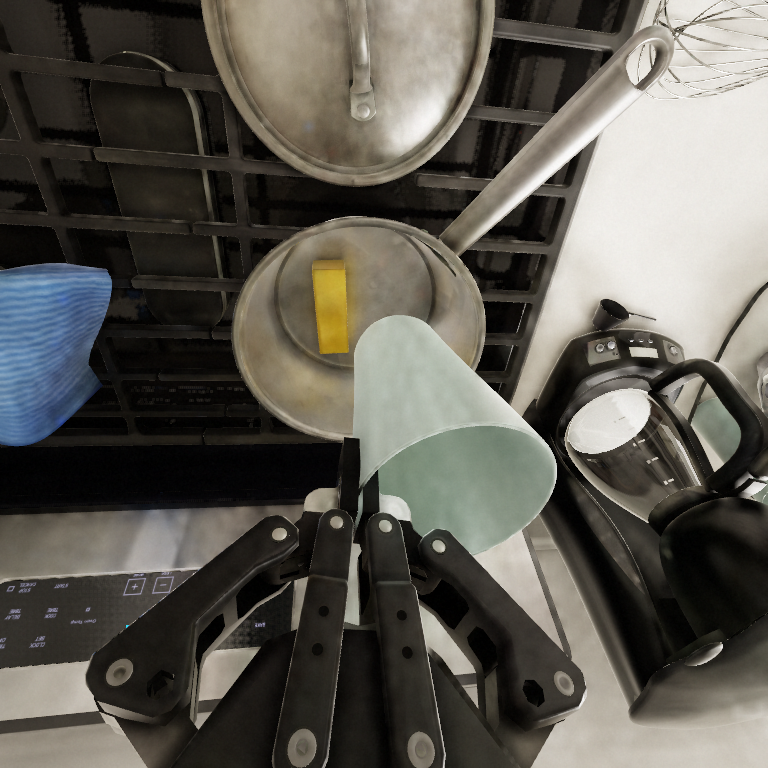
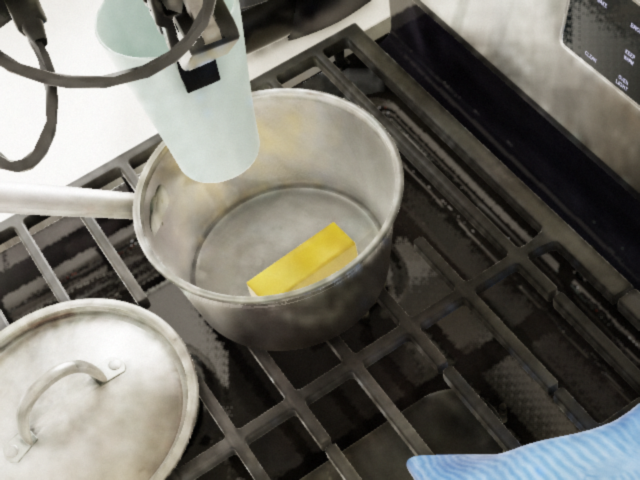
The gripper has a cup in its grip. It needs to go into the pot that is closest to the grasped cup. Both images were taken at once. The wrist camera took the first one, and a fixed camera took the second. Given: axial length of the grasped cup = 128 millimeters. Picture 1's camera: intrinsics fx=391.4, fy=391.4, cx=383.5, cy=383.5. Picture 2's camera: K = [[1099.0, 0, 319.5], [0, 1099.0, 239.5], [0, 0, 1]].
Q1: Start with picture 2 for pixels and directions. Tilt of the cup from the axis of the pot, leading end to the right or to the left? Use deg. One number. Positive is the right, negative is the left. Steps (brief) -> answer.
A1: Leading end at (219, 153)
50 mm back along its center line: (200, 101)
If it were straight, that would be at (203, 103)
The difference has a component of 2.1 px to the left
At about 1.54 px/mm, that's 2.1 / 1.54 = 1.4 mm
Its tail end leans asin(1.4 / 50) = 2° that way, so its leading end points to the right
Answer: 2

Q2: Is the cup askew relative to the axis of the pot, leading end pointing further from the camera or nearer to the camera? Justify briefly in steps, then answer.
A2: Leading end at (219, 153)
50 mm back along its center line: (200, 101)
If it were straight, that would be at (203, 103)
The difference has a component of 3.3 px further from the camera
At about 1.09 px/mm, that's 3.3 / 1.09 = 3.0 mm
Its tail end leans asin(3.0 / 50) = 3° that way, so its leading end points nearer to the camera
Answer: Nearer

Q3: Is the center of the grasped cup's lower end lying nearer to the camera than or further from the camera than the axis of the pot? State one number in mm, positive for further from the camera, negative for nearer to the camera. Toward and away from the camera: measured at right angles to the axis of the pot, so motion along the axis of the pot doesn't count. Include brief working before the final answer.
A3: Picture 2: leading end at (219, 153), pot at (266, 187)
Picture 1: leading end at (395, 352), pot at (363, 350)
Let g be the gap along the axis, d the offset away from picture 2's camera, and s the offset to the right in picture 2
s ≈ -23.6 mm
In picture 2 it looks 31.6 mm out along the axis: 0.65 g + 0.76 d + 0.02 s = 31.6
In picture 1 it looks 22.0 mm across the axis (right is positive): 0.9 d - 0.45 s = 22.0
Solving: g = 34.6 mm, d = 12.6 mm
Answer: 12.6

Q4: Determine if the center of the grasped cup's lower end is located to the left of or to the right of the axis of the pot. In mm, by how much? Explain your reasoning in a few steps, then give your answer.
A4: Leading end at (219, 153), pot at (266, 187)
Gap along the axis ≈ 34.5 mm
Pushed straight in, it lands at (230, 184)
Its miss has a component of 33.4 px to the left
Scale that way ≈ 1.41 px/mm
Offset = 33.4 / 1.41 = 23.7 mm
Answer: Left, 23.7 mm
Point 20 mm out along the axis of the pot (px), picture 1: (364, 364)
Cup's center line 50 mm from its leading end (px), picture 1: (412, 395)
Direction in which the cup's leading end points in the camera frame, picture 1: [-0.17, -0.56, 0.81]
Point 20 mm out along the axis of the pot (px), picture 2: (261, 169)
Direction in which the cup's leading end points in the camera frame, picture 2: [0.19, 0.62, 0.76]
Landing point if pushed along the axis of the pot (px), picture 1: (389, 329)
